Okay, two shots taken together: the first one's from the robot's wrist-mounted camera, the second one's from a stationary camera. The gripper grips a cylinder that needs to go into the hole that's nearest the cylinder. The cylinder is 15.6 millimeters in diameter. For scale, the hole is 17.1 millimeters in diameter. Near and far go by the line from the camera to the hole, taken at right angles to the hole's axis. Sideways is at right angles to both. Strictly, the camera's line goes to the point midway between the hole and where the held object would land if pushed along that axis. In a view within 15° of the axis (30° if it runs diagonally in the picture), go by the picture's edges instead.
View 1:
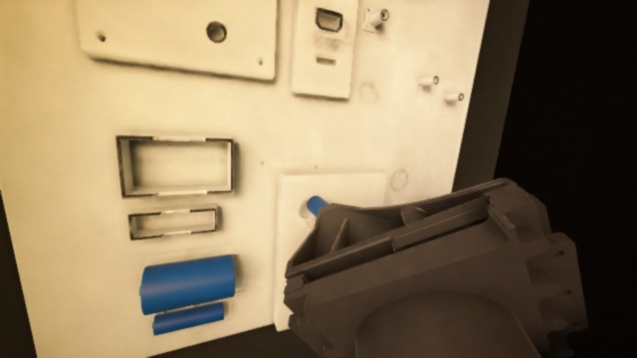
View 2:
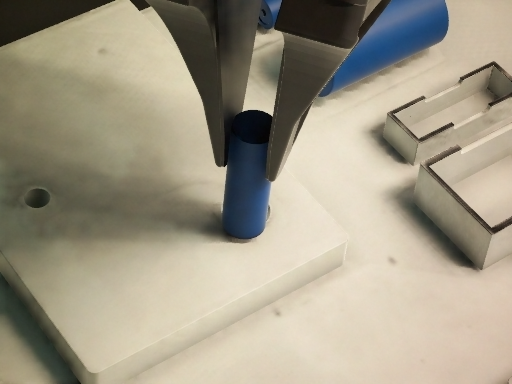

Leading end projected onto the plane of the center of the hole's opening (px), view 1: (314, 203)
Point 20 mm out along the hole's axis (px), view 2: (248, 171)
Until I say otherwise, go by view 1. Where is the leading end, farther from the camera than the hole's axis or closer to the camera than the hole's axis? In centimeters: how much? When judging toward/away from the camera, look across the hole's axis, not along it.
Farther, 0.01 cm
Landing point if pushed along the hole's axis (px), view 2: (243, 226)
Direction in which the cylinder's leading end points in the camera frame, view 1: [-0.39, -0.23, 0.89]
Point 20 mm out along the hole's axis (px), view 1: (317, 218)
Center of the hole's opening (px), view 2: (245, 209)
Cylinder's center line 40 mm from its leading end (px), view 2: (252, 144)
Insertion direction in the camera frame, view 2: [-0.06, 0.66, 0.75]
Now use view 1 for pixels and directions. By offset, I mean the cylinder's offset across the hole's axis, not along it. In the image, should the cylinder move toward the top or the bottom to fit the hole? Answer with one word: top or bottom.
bottom
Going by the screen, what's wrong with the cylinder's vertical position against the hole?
It's high
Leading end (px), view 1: (315, 204)
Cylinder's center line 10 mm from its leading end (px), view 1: (319, 207)
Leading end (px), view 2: (243, 223)
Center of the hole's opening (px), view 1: (308, 210)
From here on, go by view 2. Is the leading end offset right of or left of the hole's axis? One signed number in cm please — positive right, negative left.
-0.04
